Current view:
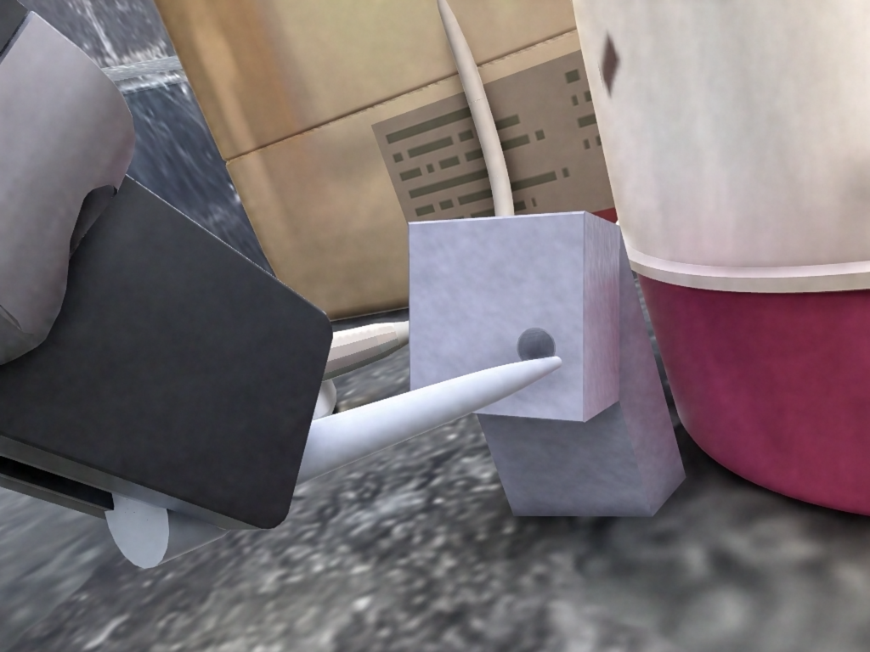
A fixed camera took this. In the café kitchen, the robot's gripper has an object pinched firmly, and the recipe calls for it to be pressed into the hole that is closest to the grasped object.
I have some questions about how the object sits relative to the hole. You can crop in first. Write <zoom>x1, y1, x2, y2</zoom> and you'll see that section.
<zoom>490, 230, 720, 460</zoom>
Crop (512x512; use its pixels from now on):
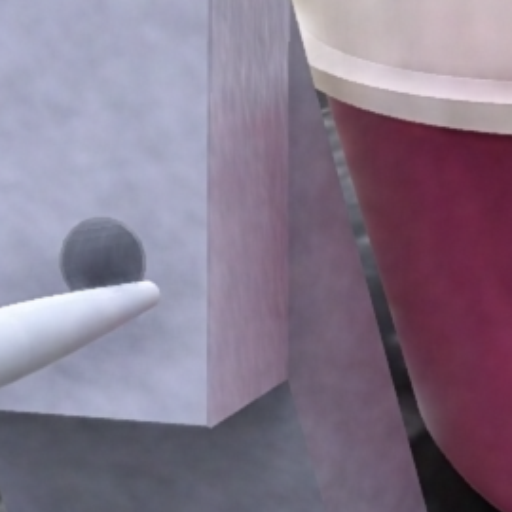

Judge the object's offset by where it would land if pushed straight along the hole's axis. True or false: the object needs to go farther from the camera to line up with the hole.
True

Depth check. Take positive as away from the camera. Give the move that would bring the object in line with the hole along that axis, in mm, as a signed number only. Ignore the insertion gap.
+6.7

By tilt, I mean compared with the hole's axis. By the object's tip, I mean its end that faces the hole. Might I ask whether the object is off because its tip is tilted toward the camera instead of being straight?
Yes

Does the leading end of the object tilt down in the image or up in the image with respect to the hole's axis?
Up

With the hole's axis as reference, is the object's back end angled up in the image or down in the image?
Down

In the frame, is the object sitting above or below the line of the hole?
Below

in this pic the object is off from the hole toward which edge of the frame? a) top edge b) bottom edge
b
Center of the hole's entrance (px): (102, 261)
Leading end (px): (147, 294)
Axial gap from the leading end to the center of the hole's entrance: 10.0 mm
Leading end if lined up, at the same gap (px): (65, 269)
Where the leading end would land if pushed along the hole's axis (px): (179, 285)
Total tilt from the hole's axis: 9 degrees
